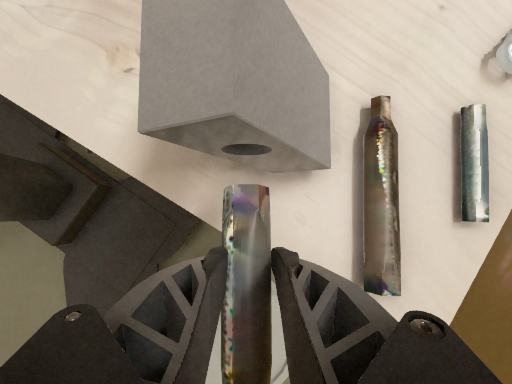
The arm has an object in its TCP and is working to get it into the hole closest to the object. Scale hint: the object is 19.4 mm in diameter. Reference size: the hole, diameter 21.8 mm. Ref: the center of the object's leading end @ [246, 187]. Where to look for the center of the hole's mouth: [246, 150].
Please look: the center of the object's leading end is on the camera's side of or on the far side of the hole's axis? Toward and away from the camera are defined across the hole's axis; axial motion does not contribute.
camera's side
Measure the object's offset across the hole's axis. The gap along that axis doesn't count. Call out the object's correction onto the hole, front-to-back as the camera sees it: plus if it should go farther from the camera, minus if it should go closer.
+5.6 mm
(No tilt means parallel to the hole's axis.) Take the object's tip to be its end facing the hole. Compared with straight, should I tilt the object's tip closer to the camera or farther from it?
Closer to the camera.
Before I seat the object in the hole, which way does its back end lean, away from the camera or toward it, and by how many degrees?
Toward the camera, by 2.7 degrees.
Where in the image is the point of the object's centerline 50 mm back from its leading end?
[246, 317]
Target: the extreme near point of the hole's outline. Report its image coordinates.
[246, 143]
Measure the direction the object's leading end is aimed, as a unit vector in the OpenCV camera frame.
[-0.01, -0.99, 0.13]
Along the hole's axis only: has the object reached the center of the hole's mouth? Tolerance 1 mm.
no
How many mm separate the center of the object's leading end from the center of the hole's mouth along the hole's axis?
16.5 mm
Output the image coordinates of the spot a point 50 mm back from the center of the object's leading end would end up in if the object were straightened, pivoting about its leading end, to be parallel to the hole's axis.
[246, 315]
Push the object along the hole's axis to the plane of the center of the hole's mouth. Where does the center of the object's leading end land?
[246, 146]
